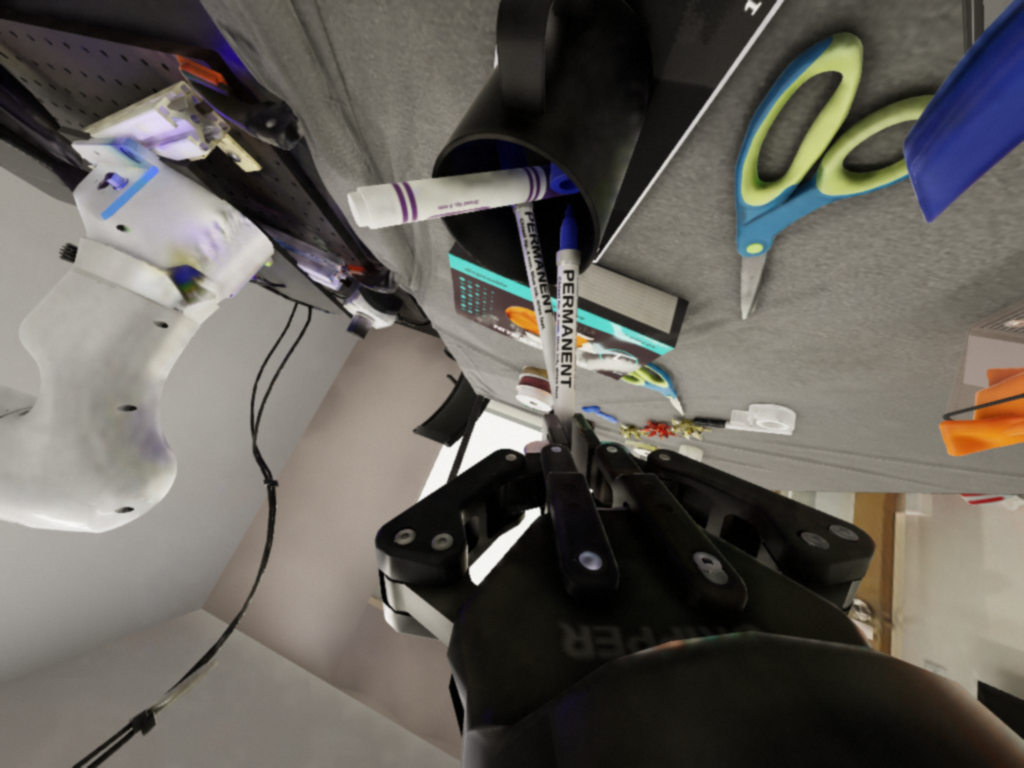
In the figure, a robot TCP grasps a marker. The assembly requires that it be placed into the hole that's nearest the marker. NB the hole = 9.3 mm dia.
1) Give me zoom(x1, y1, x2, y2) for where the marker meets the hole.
zoom(520, 140, 650, 270)
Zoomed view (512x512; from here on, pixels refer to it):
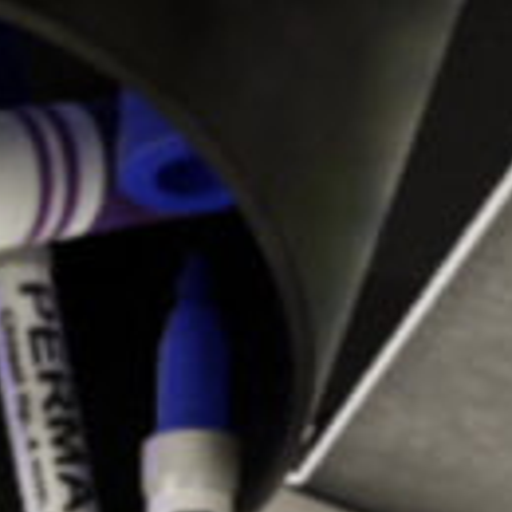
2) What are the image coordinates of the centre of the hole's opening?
(195, 176)
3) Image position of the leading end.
(195, 255)
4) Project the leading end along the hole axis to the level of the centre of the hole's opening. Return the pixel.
(197, 189)
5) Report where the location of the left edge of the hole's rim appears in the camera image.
(155, 179)
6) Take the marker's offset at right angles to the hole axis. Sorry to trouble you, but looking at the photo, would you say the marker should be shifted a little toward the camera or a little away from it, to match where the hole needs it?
toward
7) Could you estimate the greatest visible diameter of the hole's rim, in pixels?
79
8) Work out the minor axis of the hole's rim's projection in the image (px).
39
